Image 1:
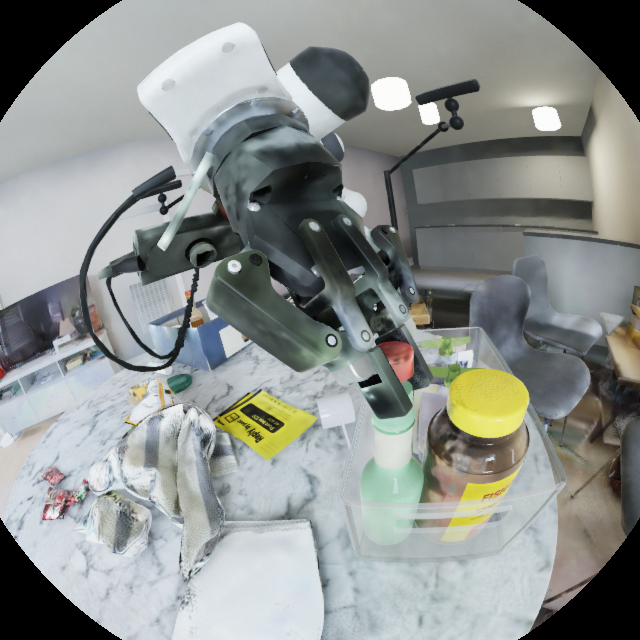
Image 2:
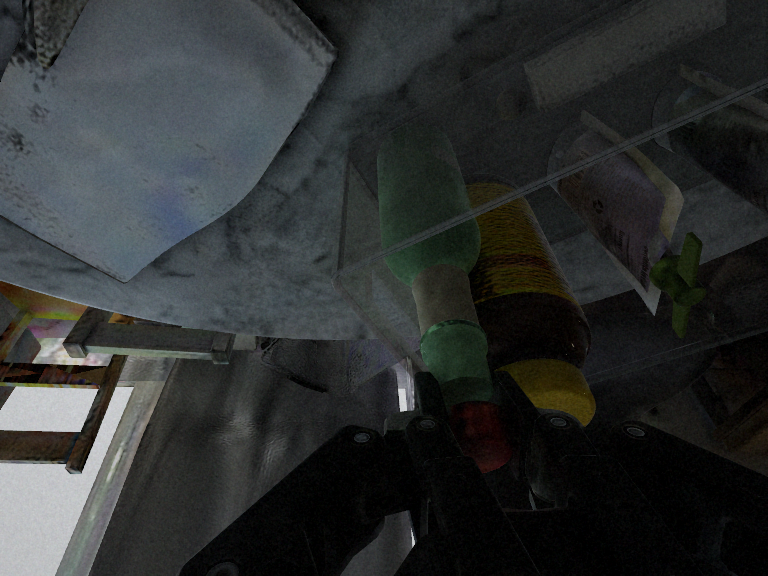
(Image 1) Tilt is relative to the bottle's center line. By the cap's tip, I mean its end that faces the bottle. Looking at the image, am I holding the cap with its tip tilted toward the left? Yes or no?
No
